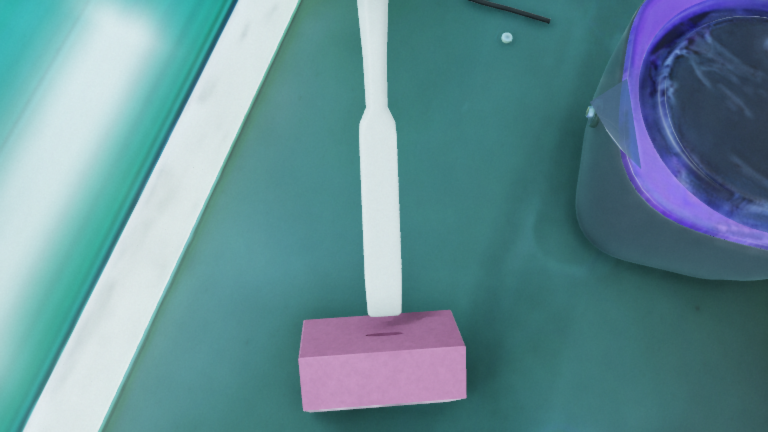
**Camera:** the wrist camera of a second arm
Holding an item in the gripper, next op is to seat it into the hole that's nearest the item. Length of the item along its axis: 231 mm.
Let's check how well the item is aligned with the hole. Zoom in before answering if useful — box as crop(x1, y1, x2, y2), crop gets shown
crop(270, 150, 470, 350)
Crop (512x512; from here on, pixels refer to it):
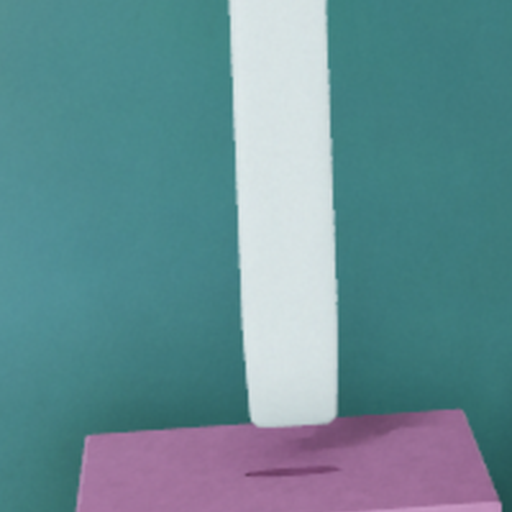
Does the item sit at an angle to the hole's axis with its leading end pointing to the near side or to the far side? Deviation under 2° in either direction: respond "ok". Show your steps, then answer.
Leading end at (294, 424)
50 mm back along its center line: (283, 179)
If it were straight, that would be at (281, 177)
The difference has a component of 1.8 px to the near side
At about 1.54 px/mm, that's 1.8 / 1.54 = 1.2 mm
Its back end leans asin(1.2 / 50) = 1° that way, so its leading end points to the far side
Final answer: ok
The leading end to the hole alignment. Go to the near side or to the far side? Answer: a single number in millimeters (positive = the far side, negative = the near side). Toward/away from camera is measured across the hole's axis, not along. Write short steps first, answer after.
Leading end at (294, 424), hole at (293, 471)
Gap along the axis ≈ 6.6 mm
Pushed straight in, it lands at (295, 455)
Its miss has a component of 15.8 px to the far side
Scale that way ≈ 2.36 px/mm
Offset = 15.8 / 2.36 = 6.7 mm
Final answer: -6.7
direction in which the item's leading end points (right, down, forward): [0.04, 0.95, 0.30]
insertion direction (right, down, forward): [0.05, 0.96, 0.28]
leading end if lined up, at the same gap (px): (291, 440)
